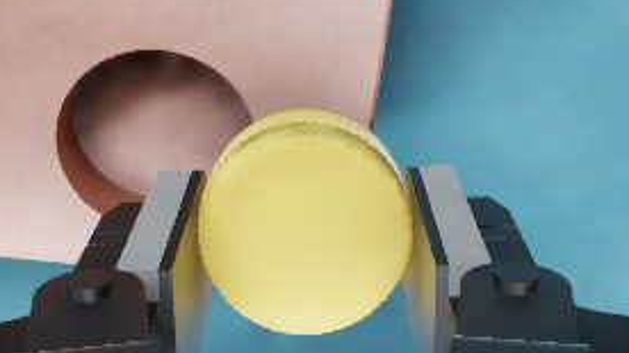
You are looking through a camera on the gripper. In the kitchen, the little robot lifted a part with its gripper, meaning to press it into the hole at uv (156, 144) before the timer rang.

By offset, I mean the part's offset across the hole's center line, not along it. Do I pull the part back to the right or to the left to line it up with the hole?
left
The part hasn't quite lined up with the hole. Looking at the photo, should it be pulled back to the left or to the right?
It should be pulled back to the left.
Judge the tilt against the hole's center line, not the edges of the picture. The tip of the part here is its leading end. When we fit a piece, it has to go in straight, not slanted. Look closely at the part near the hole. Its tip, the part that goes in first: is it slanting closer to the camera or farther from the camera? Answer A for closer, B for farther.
B
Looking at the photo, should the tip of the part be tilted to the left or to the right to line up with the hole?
To the left.
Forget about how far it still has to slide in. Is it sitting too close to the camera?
No
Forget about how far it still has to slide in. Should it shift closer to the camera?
Yes
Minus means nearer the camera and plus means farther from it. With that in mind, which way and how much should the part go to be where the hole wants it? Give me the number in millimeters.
-3 mm
